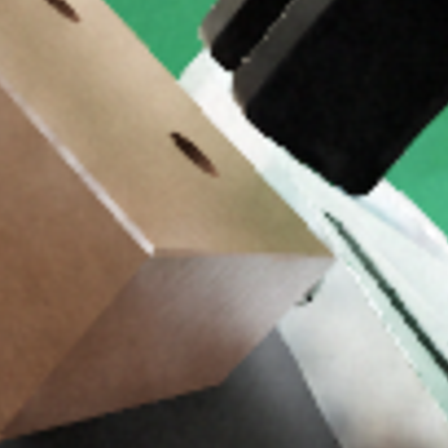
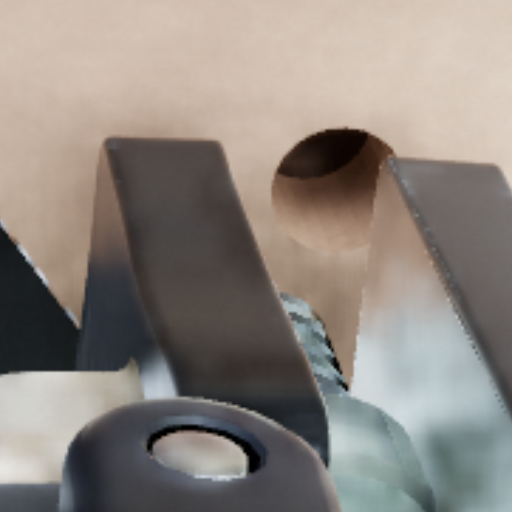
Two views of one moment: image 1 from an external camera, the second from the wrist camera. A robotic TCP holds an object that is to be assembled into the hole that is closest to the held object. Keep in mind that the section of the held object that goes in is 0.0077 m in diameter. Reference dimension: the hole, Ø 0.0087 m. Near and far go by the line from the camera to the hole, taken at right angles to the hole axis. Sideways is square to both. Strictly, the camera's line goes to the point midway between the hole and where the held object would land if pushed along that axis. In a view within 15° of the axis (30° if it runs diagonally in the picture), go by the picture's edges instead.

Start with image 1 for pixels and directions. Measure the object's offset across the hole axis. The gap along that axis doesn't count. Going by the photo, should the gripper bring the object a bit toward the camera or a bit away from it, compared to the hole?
A bit away from the camera, 1 mm.

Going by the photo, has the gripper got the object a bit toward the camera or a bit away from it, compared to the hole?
A bit toward the camera, 1 mm.

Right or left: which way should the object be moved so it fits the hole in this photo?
left

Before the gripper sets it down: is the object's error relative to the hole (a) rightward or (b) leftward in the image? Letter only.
a

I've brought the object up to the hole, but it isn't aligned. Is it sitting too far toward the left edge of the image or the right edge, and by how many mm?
The right edge, 9 mm
